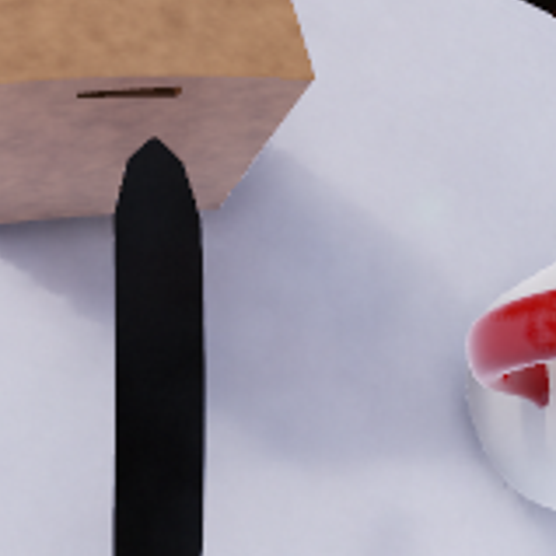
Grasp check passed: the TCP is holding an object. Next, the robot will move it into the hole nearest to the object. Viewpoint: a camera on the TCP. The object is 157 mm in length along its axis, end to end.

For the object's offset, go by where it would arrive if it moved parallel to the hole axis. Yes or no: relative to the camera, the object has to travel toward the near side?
No

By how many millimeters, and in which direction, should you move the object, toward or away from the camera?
2 mm away from the camera

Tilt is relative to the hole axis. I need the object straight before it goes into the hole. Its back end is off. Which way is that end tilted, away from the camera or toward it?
Away from the camera.

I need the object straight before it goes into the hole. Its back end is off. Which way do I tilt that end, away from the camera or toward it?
Toward the camera.

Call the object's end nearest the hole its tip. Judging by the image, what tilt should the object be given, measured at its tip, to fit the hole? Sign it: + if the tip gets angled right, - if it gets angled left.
-8.6°

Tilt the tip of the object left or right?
Left

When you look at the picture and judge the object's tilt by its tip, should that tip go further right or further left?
The tip should go further left.

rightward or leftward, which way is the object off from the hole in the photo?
rightward
